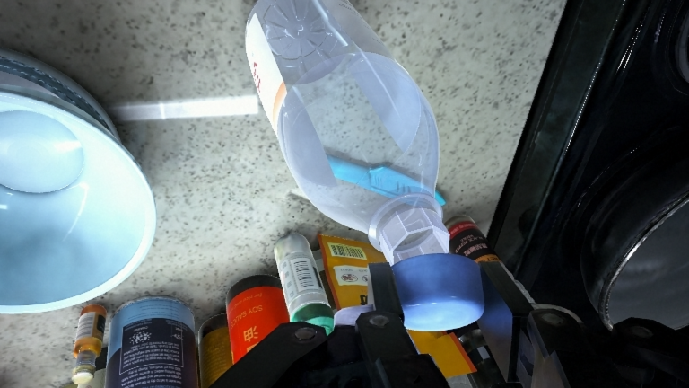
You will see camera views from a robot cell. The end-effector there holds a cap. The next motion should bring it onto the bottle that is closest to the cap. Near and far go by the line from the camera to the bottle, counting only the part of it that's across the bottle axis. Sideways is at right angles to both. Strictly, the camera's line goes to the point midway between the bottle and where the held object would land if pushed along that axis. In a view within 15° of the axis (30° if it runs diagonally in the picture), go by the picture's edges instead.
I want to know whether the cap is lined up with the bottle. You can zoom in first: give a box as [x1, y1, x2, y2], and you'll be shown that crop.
[310, 100, 570, 360]
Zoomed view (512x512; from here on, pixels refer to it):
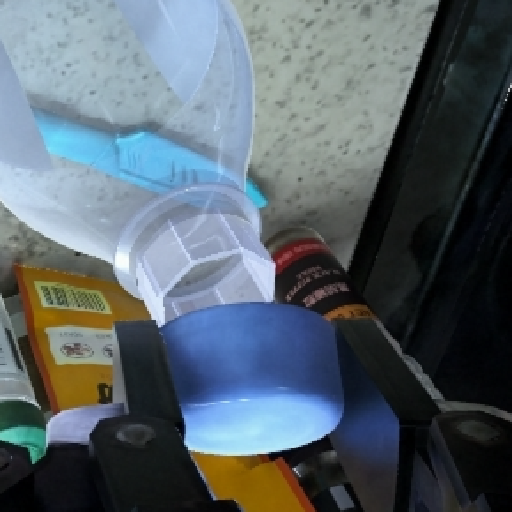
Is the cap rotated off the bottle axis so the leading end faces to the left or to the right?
right
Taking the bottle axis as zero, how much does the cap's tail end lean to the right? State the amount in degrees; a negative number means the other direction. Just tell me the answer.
-20
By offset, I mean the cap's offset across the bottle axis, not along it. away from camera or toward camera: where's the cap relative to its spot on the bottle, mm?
toward camera, 14.3 mm
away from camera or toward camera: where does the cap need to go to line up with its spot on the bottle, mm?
away from camera, 14.3 mm
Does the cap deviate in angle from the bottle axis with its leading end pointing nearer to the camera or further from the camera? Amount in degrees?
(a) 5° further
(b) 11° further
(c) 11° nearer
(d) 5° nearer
c
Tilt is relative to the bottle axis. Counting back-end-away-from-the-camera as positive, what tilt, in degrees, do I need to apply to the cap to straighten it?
-11 degrees
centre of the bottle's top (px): (216, 298)
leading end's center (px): (239, 342)
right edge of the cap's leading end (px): (334, 327)
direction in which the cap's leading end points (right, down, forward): [-0.01, -0.84, 0.55]
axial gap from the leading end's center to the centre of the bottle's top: 22.6 mm
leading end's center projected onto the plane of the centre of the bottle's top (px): (192, 256)
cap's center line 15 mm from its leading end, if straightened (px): (276, 409)
